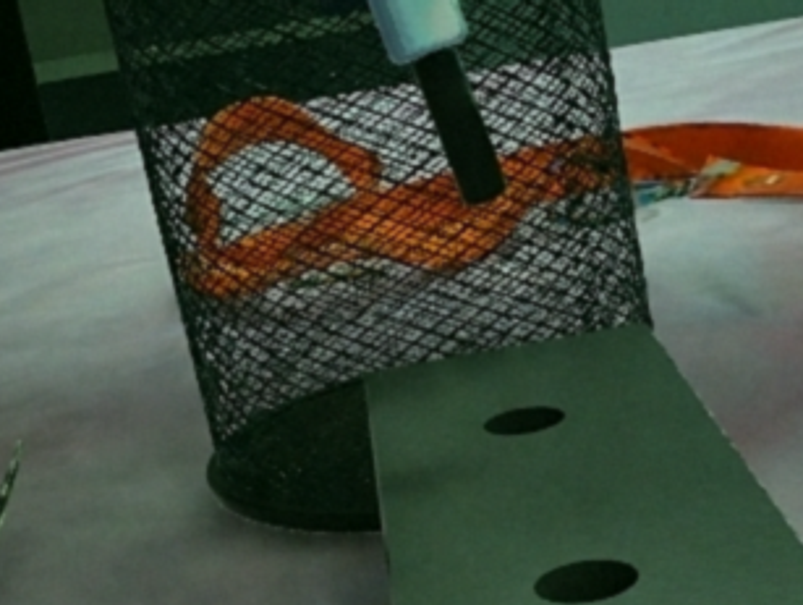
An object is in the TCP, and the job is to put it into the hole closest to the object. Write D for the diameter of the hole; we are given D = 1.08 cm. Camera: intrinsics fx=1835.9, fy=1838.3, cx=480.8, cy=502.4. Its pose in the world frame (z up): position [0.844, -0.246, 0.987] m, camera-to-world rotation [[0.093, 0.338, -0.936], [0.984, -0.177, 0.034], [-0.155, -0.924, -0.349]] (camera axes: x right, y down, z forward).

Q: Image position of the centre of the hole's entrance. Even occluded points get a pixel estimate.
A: x=524, y=420
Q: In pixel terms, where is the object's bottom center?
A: x=488, y=200
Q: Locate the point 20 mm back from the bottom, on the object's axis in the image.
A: x=429, y=45
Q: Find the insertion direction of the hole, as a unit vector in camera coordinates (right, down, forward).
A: [0.15, 0.92, 0.35]
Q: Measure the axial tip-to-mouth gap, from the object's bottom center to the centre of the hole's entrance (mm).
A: 29.8 mm
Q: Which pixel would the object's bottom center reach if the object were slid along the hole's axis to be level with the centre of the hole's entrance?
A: x=523, y=426
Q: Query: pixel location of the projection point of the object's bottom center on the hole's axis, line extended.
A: x=489, y=196
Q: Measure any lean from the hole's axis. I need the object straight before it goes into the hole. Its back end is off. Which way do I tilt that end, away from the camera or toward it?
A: Toward the camera.
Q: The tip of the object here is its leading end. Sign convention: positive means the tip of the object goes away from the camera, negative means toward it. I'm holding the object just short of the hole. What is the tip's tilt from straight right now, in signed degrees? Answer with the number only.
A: -7.5
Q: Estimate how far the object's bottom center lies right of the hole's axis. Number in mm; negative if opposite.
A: -0.2
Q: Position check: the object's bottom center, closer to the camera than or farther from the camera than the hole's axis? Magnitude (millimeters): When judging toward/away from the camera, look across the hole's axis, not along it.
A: closer, 2.5 mm
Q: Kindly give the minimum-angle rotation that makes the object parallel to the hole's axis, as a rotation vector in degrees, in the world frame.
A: [-12, 8, 0]
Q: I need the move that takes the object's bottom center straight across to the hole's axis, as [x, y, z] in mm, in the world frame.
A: [-2.4, 0.4, 0.0]
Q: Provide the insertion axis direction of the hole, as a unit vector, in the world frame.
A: [0.00, 0.00, -1.00]
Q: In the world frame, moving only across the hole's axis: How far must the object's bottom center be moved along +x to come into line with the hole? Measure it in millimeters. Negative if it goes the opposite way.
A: -2.4
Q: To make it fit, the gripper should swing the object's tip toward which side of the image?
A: Left
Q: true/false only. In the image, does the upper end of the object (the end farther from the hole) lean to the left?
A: true
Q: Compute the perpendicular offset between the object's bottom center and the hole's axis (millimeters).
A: 2.5 mm
